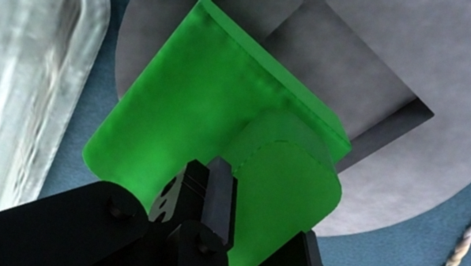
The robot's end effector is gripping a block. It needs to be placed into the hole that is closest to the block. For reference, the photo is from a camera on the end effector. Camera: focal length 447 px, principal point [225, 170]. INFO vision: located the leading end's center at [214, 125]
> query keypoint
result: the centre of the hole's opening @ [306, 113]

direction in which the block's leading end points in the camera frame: [0.05, -0.48, 0.87]
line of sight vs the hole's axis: 36 deg
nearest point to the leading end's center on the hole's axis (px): [304, 142]
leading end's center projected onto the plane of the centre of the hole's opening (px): [221, 97]
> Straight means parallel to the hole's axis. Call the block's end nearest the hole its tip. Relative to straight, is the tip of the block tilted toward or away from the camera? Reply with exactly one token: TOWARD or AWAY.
AWAY
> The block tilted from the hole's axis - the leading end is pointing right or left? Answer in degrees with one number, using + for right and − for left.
-5
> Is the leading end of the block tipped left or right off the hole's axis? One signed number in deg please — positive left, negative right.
+5
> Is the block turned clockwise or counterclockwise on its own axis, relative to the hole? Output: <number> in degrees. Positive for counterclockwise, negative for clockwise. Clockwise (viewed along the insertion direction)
+1
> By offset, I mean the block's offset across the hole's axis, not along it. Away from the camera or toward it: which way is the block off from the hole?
toward
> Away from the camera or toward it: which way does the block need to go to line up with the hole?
away
